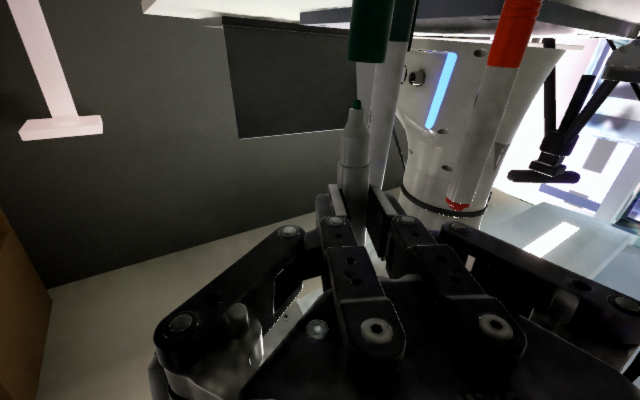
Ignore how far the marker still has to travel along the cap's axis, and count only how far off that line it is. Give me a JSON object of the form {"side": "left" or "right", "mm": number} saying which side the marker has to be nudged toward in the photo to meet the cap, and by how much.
{"side": "right", "mm": 1.6}
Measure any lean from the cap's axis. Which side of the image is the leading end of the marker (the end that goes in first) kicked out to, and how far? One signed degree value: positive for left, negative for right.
3°
